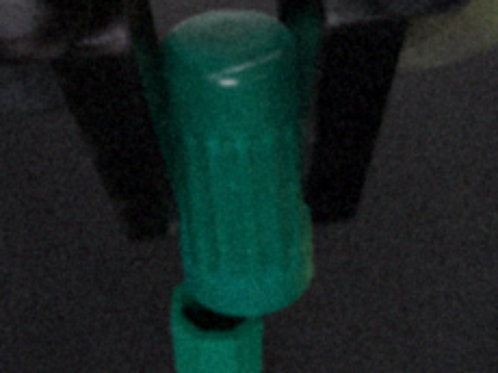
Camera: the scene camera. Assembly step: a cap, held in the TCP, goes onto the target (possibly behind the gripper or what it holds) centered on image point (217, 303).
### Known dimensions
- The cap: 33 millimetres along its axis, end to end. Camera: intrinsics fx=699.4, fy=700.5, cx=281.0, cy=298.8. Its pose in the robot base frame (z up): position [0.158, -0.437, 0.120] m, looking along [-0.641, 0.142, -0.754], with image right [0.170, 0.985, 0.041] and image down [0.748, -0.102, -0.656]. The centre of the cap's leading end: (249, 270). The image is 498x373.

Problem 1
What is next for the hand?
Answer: Swing the cap's top 4.1° to the right and 3.7° nearer to the camera, pivoting on its lower end. Shift the cap 4.5 mm to the left and 2.9 mm nearer to the camera. Then guide it straight on.
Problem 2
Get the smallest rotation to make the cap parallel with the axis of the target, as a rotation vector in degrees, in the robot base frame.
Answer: [-4, 4, 0]
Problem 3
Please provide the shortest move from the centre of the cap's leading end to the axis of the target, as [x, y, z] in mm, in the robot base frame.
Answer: [2.4, -4.8, 0.0]
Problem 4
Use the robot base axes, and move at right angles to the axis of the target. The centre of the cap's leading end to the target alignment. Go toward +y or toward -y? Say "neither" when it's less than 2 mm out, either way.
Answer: -y
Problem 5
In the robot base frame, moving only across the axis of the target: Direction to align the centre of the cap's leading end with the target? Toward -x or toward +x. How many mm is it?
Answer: +x, 2.4 mm
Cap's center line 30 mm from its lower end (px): (230, 59)
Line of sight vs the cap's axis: 47.0°
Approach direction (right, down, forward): [-0.04, 0.66, 0.75]
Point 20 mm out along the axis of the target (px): (212, 188)
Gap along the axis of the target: 3.3 mm
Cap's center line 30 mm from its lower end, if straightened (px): (251, 68)
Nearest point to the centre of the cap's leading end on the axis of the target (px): (216, 287)
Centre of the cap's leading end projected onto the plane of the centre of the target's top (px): (249, 287)
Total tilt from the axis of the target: 5.5°
